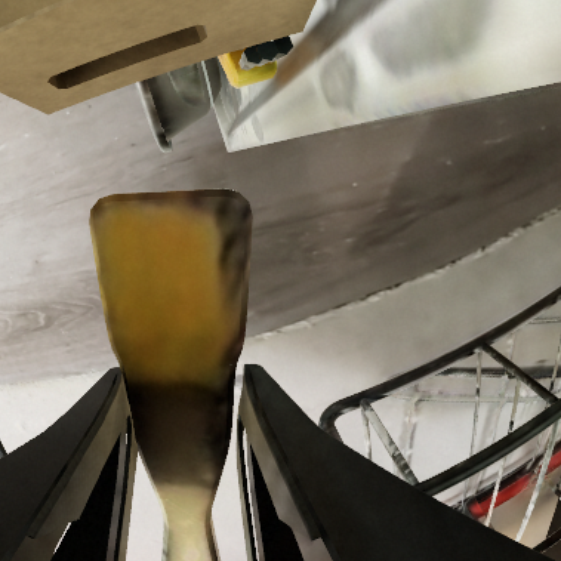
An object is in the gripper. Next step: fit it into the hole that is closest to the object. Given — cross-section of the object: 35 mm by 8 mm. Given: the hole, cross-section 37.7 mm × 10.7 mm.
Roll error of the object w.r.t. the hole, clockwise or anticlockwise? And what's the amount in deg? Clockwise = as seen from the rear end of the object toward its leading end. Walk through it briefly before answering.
Across its leading end, its midline runs from [99, 194] to [239, 186]
Matched to the hole, that would run from [99, 194] to [239, 186]
So it's rolled about 0°
=> 0°

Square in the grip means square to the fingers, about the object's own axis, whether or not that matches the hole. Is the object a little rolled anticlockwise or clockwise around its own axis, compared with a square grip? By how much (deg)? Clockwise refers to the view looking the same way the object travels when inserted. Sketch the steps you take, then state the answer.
Across its leading end, its midline runs from [99, 194] to [239, 186]
Square in the fingers, that would run from [97, 195] to [239, 186]
So it's rolled about 5° anticlockwise
=> Anticlockwise, 5°

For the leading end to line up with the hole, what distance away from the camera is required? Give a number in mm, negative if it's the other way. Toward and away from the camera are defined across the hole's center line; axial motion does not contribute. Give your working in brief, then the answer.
Leading end at [167, 190], hole at [127, 57]
Gap along the axis ≈ 31.6 mm
Pushed straight in, it lands at [127, 57]
Its miss has a component of 0.1 px nearer to the camera
Scale that way ≈ 1.63 px/mm
Offset = 0.1 / 1.63 = 0.1 mm
=> 0.1

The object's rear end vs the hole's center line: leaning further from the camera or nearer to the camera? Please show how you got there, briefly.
If it were straight, the object would be seen about 87° from end-on
It's seen about 91° from end-on
Its rear end leans 91 - 87 = 4° further from the camera, so its leading end points nearer to the camera
=> Further

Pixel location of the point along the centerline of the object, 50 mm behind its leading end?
[182, 401]

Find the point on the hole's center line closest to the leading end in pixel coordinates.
[167, 190]
